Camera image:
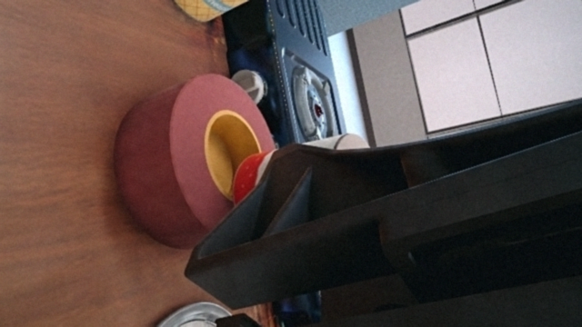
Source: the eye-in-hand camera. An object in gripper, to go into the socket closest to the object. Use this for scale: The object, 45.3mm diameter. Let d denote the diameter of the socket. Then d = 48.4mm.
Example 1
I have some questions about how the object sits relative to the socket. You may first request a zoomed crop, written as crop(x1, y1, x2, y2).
crop(90, 27, 390, 327)
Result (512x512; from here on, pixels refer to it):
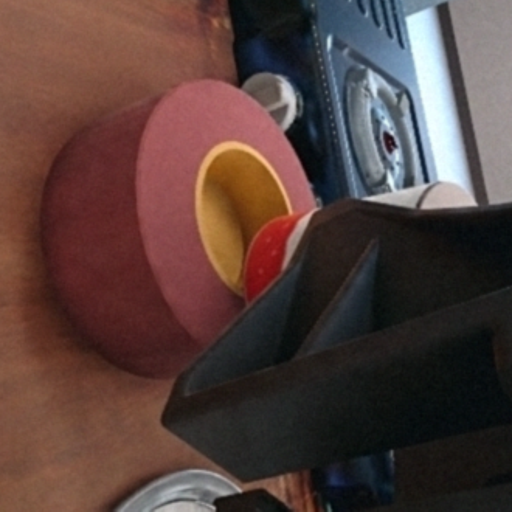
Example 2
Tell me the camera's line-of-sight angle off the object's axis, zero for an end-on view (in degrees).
45
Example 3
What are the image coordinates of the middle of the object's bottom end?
(294, 283)
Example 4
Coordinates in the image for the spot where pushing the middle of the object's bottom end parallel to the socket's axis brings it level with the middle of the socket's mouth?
(278, 286)
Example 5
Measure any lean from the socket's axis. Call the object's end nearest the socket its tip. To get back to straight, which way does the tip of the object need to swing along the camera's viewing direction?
Toward the camera
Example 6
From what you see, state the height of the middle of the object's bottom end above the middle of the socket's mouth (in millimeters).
6
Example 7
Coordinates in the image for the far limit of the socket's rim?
(290, 216)
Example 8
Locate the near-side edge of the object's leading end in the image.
(242, 298)
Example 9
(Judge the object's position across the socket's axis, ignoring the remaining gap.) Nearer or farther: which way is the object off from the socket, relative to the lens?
Farther
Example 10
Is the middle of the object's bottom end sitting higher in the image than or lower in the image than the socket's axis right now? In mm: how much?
23 mm lower
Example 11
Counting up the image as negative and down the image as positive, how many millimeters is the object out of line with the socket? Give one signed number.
+23 mm
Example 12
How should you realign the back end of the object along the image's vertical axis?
Tilt it up
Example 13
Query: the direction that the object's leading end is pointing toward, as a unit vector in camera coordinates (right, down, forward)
[-0.77, 0.14, 0.63]
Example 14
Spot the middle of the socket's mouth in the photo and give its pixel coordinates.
(252, 221)
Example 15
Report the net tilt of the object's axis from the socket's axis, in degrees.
14
